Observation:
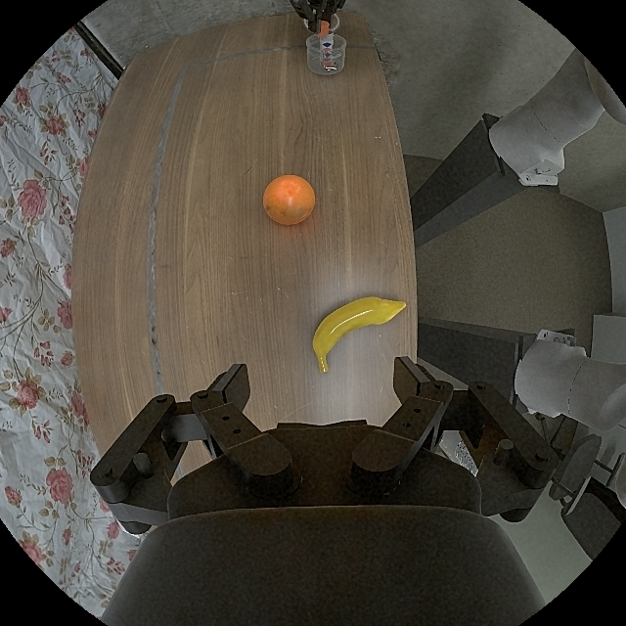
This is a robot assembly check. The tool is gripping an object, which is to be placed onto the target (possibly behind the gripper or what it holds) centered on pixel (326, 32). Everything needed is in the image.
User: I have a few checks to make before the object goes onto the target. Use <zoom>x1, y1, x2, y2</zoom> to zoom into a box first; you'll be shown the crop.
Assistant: <zoom>250, 0, 350, 100</zoom>
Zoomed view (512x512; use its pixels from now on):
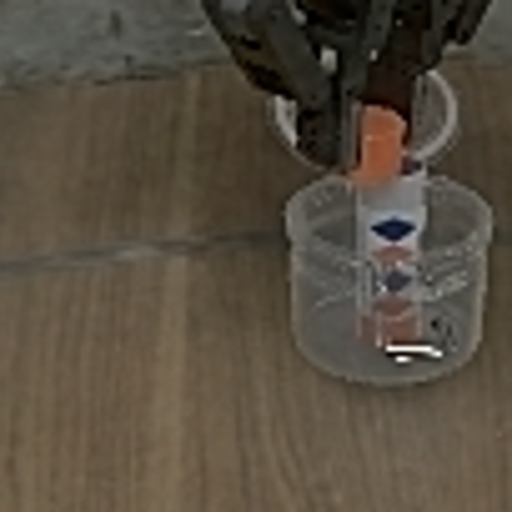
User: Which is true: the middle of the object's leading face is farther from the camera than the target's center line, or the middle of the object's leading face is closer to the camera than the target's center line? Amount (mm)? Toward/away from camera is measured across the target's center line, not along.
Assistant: Unclear from this view: somewhere between 23.0 mm closer and 4.0 mm closer. A closer look or another angle would help.
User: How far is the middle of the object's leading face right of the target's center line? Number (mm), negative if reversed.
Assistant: -10.2
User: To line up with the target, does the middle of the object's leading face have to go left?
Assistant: no
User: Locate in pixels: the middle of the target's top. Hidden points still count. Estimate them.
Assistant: [391, 164]
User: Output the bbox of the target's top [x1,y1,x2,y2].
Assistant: [357, 151, 424, 178]
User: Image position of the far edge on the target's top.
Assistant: [391, 151]
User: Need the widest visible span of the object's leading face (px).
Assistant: 75
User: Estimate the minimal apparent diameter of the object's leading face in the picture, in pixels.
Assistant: 33
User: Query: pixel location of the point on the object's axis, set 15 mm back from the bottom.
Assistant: [365, 138]
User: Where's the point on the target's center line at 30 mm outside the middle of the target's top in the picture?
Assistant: [392, 106]
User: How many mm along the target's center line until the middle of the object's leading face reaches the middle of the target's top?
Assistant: Unclear from this far: about 0 to 36 mm. A closer look would settle it.
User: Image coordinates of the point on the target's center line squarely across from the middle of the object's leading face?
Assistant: [391, 154]
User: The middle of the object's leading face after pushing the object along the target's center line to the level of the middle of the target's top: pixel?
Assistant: [363, 177]
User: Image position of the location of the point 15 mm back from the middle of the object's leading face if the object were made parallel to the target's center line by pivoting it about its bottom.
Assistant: [363, 137]
